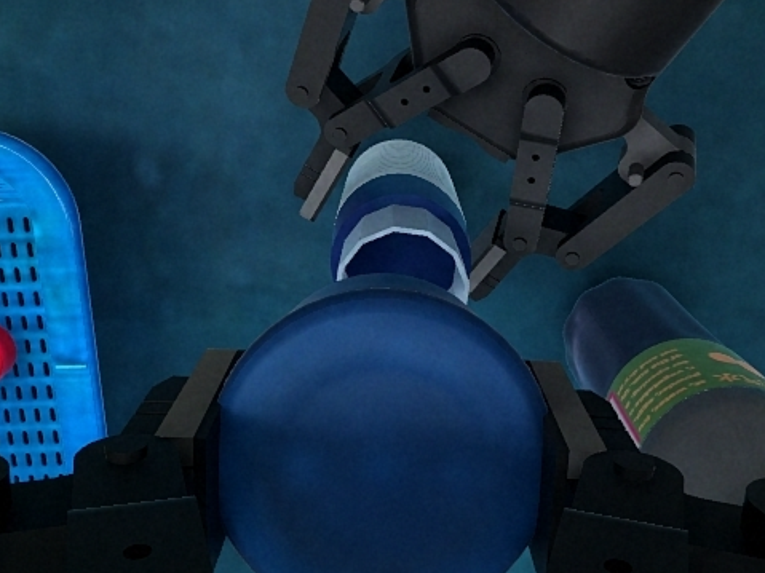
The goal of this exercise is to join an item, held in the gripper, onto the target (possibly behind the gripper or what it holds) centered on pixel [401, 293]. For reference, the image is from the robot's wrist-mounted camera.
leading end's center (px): [382, 397]
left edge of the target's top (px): [333, 293]
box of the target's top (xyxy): [334, 226, 469, 357]
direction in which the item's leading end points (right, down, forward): [-0.02, -0.13, 0.99]
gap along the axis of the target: 102.9 mm
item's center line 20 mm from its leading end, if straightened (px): [380, 445]
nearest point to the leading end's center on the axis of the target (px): [406, 448]
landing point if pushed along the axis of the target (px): [386, 259]
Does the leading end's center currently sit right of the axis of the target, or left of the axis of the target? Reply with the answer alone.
left
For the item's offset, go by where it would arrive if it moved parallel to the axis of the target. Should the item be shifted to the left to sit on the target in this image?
No
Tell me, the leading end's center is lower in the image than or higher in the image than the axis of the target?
higher
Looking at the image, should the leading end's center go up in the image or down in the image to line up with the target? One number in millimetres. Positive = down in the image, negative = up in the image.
10.0
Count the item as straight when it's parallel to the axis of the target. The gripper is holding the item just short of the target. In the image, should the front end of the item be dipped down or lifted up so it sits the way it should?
up
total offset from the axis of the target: 10.9 mm
